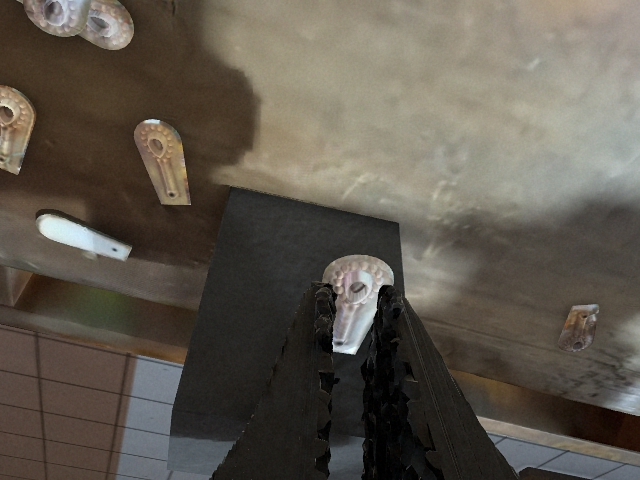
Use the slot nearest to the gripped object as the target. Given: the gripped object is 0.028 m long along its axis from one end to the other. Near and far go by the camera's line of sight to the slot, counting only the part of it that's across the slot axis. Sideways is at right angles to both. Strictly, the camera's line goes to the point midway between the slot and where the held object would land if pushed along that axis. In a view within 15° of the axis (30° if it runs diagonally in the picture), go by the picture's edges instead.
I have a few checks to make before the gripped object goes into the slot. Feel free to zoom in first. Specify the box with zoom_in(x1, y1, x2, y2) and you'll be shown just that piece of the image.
zoom_in(240, 240, 440, 440)
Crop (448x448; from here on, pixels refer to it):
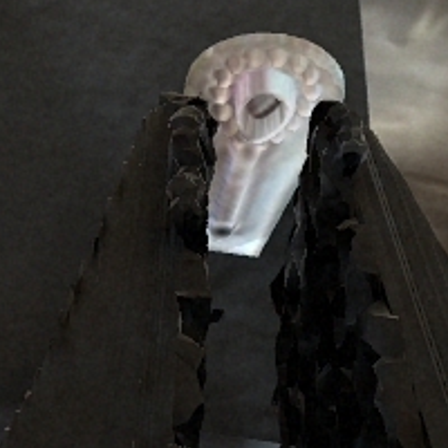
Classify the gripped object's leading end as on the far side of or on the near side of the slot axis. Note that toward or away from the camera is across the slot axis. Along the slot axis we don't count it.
far side
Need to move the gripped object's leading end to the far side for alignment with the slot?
no
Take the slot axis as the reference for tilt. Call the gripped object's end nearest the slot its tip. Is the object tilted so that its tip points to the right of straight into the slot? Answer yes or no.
yes
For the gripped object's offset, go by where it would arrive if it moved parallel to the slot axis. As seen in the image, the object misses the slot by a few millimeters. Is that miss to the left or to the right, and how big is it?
To the right, 1.4 mm
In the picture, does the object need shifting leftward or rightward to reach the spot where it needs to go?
It needs shifting leftward.
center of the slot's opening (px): (161, 313)
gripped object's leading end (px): (211, 247)
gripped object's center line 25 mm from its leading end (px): (273, 67)
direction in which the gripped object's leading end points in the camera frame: [-0.16, 0.68, 0.71]
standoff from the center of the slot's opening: 10.7 mm
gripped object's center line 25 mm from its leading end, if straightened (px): (299, 73)
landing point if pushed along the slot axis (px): (182, 304)
